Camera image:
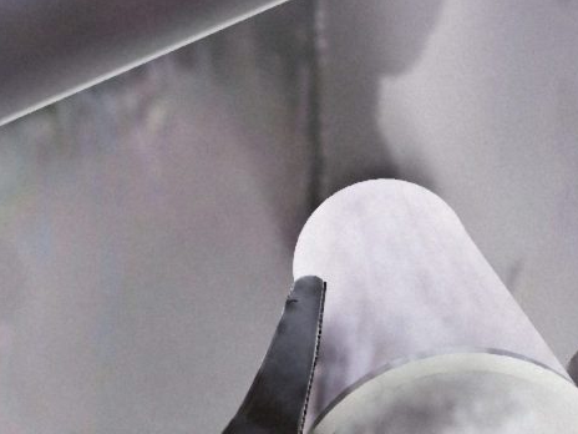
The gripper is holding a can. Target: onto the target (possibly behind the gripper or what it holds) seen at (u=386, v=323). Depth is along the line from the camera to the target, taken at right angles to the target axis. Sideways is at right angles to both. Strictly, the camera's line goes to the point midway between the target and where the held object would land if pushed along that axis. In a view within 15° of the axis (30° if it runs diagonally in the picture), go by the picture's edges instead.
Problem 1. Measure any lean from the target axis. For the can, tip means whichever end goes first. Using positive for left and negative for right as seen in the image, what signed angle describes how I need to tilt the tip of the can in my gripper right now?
4°
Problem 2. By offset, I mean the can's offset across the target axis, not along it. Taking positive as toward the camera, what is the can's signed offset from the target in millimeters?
+22.8 mm
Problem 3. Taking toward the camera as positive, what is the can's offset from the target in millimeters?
22.8 mm
